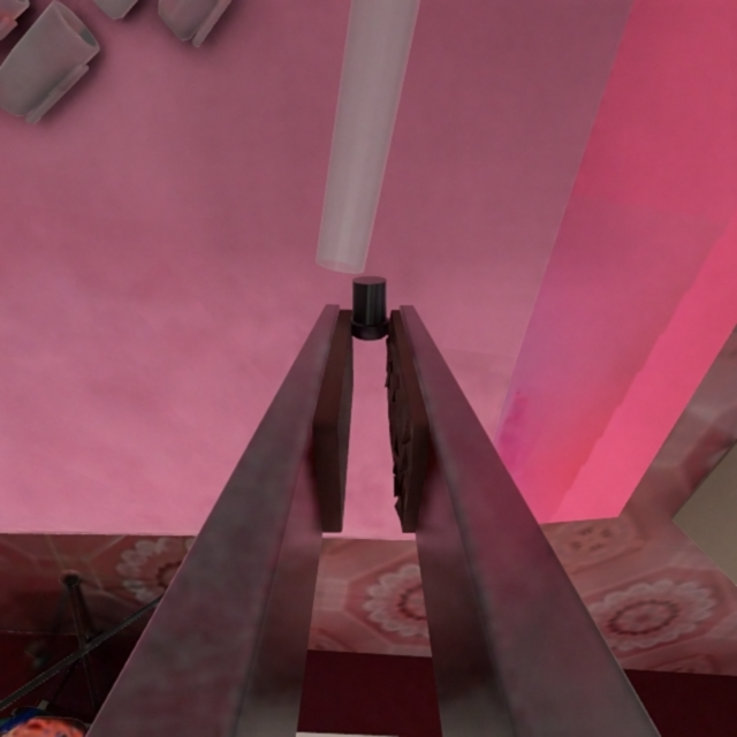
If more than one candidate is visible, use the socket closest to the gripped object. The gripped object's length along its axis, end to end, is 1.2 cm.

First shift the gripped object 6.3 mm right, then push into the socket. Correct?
No. That move goes the wrong way. Tilt the gripped object's back end 13 deg left, pivoting on its leading end. Shift the gripped object 6.3 mm left. Then push it straight in.
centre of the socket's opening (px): [339, 266]
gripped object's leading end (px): [369, 279]
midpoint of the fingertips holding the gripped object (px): [368, 349]
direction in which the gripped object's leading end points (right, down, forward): [-0.01, -0.88, -0.48]
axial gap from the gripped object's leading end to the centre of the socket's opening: 1.5 mm
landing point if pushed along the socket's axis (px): [370, 272]
